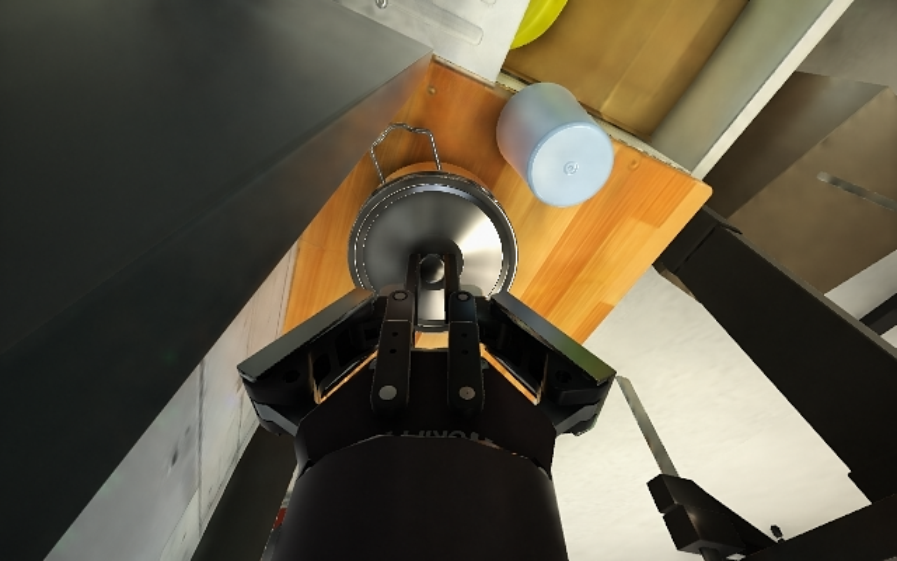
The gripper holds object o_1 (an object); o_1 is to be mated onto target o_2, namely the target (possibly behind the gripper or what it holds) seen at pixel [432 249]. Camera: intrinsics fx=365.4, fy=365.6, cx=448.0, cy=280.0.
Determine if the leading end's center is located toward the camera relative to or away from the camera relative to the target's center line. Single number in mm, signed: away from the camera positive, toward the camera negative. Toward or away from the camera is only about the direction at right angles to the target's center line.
0.3
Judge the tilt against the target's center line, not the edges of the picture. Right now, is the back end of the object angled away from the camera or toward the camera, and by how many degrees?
Toward the camera, 10 degrees
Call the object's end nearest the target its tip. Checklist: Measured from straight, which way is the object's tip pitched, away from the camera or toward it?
The tip is pitched 10° away from the camera.
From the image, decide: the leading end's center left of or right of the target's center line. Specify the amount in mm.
right, 0.5 mm
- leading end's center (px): [433, 260]
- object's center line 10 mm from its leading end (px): [432, 267]
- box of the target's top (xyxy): [352, 171, 512, 310]
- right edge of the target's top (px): [512, 252]
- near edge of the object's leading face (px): [436, 174]
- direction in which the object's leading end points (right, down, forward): [-0.01, -0.44, 0.90]
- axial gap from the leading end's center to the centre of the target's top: 12.0 mm
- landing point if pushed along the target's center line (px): [433, 249]
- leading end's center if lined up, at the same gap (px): [432, 260]
